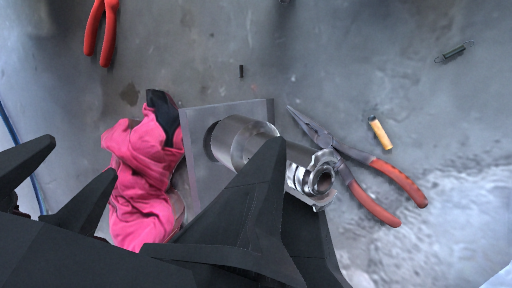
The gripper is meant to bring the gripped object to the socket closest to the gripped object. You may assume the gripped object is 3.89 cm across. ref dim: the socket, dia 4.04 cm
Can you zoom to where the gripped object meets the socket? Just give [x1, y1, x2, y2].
[120, 50, 350, 280]
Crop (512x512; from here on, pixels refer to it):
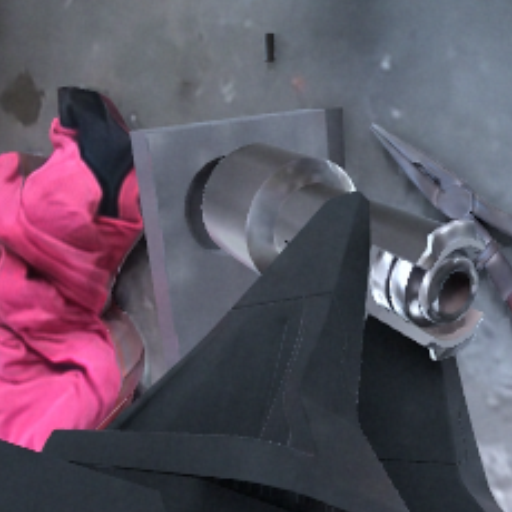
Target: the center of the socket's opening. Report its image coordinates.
[231, 205]
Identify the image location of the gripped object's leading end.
[256, 200]
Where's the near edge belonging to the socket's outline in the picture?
[186, 194]
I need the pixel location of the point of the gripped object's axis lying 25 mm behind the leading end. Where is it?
[295, 219]
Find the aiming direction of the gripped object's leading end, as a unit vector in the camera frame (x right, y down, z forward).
[-0.54, -0.23, 0.81]
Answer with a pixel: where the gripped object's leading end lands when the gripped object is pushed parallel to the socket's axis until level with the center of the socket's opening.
[206, 189]
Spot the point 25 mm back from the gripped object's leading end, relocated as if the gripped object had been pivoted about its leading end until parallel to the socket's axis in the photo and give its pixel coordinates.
[298, 211]
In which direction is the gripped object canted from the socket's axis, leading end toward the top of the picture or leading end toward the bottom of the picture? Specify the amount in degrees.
6° up
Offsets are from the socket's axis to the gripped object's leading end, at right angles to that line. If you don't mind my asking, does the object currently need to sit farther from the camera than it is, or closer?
farther
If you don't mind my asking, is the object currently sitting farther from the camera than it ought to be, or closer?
closer
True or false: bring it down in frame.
True
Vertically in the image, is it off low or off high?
High
